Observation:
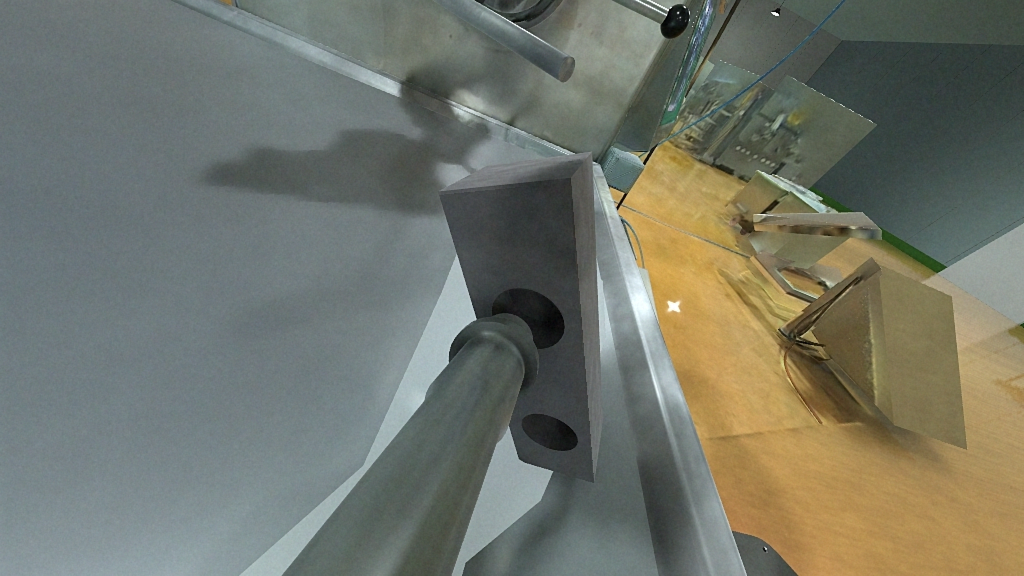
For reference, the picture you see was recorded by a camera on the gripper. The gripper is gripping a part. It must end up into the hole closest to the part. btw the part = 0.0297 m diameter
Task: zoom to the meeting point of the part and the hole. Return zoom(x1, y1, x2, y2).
zoom(290, 166, 700, 576)
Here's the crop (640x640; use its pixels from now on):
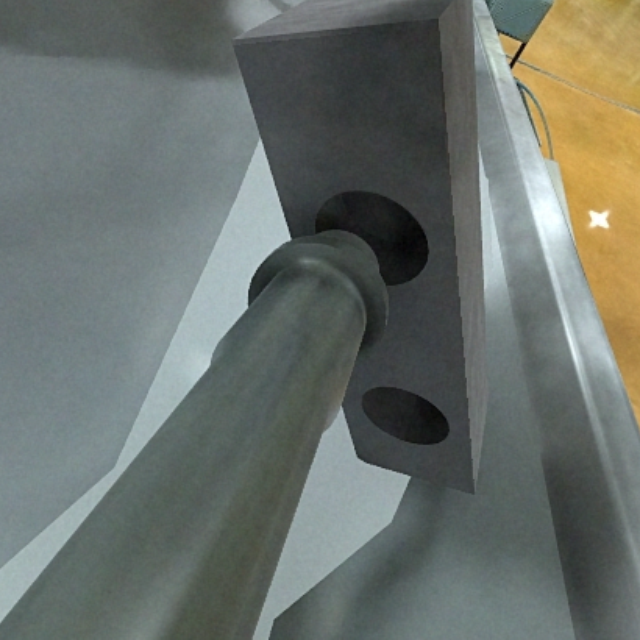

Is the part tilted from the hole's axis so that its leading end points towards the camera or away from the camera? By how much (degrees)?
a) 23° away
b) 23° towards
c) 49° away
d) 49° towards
a

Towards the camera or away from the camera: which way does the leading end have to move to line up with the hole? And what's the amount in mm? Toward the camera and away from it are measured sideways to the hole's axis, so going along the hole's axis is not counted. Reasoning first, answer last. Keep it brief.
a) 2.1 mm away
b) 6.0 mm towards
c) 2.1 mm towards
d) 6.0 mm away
Leading end at (338, 268), hole at (369, 241)
Gap along the axis ≈ 8.0 mm
Pushed straight in, it lands at (349, 248)
Its miss has a component of 16.1 px away from the camera
Scale that way ≈ 2.7 px/mm
Offset = 16.1 / 2.7 = 6.0 mm
=> b

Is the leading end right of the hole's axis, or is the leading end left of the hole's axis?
Left

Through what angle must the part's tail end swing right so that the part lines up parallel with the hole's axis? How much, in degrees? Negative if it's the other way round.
-1

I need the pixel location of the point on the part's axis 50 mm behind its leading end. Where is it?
(268, 394)

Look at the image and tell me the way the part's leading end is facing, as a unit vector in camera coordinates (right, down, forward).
[0.20, -0.23, 0.95]

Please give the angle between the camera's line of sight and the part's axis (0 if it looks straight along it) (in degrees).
26°

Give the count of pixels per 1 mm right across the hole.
3.9

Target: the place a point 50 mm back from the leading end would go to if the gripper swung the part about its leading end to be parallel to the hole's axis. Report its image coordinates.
(231, 460)
